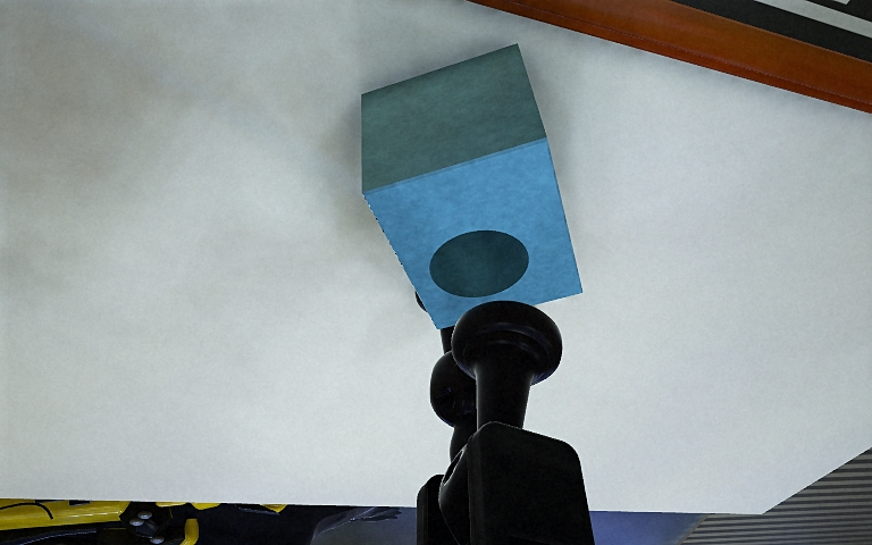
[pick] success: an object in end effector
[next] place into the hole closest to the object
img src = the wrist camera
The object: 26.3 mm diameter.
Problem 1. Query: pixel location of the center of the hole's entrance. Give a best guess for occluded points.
(479, 265)

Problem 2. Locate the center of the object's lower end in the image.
(507, 336)

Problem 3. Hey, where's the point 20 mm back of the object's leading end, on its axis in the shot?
(501, 404)

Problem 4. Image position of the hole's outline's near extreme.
(472, 231)

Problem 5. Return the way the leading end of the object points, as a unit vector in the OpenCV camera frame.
[0.14, -0.67, 0.73]

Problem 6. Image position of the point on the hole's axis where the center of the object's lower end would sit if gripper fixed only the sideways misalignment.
(494, 358)

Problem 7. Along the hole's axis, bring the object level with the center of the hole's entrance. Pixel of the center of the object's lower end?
(489, 242)

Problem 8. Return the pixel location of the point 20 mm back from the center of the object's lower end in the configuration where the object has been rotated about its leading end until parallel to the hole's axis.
(520, 410)

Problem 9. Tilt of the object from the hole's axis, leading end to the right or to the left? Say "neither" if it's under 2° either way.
right

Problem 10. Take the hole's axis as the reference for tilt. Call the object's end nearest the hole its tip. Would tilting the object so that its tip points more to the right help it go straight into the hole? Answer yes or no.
no

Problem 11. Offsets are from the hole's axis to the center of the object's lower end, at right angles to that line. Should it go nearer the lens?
No

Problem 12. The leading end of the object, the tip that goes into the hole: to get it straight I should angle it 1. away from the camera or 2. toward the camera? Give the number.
2
